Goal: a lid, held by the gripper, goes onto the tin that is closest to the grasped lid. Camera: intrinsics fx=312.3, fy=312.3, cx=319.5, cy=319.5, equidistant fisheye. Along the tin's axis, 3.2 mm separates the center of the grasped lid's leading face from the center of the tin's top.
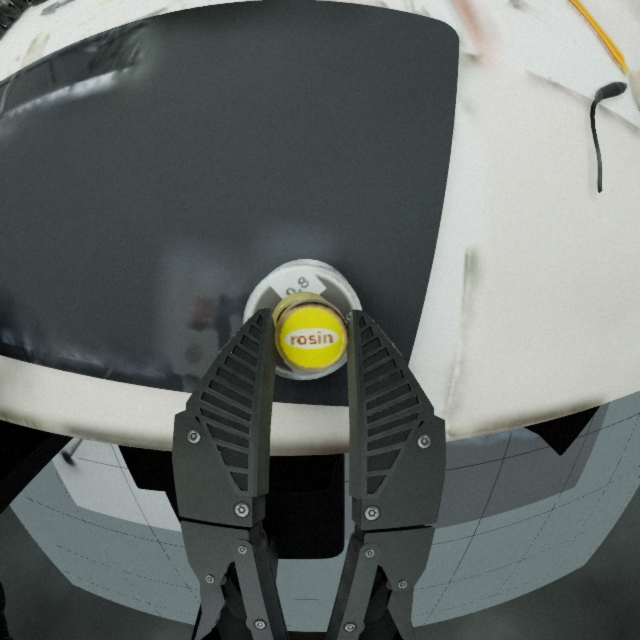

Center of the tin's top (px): (302, 329)
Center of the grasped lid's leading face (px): (312, 333)
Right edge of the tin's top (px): (333, 332)
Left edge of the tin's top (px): (272, 326)
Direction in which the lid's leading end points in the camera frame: [0.00, -0.26, 0.96]
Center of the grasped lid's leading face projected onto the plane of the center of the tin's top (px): (312, 331)

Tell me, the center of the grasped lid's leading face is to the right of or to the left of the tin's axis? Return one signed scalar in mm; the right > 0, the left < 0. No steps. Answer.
4

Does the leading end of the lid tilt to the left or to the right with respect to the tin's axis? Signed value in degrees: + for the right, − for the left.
1

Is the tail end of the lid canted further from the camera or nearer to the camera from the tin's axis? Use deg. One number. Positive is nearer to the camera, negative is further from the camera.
-1

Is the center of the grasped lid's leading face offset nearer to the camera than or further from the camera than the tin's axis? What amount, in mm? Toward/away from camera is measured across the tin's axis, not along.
0 mm
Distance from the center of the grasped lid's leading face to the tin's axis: 4 mm
